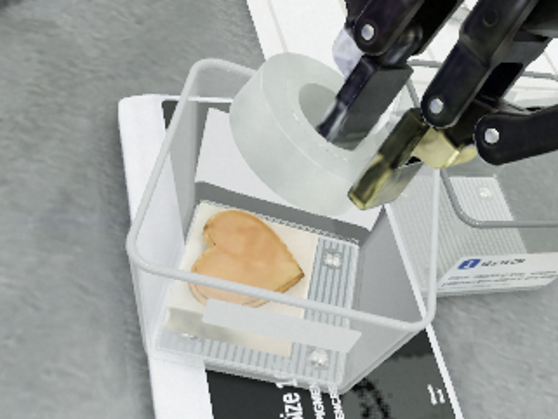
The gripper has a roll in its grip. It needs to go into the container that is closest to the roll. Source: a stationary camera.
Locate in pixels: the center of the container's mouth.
(308, 183)

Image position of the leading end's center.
(299, 150)

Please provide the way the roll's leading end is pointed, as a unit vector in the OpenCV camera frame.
[-0.69, 0.52, 0.50]

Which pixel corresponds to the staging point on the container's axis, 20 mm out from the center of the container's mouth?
(323, 145)

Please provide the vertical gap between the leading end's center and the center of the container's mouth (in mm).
12 mm

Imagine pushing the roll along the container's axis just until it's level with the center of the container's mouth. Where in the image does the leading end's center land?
(291, 172)

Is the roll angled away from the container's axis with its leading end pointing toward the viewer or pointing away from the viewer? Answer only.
Toward

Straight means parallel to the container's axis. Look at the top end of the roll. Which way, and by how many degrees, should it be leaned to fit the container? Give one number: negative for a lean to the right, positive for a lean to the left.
+20.1°

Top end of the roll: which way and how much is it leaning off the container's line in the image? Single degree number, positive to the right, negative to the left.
20.1°

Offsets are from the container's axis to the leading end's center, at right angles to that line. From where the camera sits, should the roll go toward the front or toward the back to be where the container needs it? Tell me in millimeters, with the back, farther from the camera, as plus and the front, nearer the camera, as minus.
-2 mm
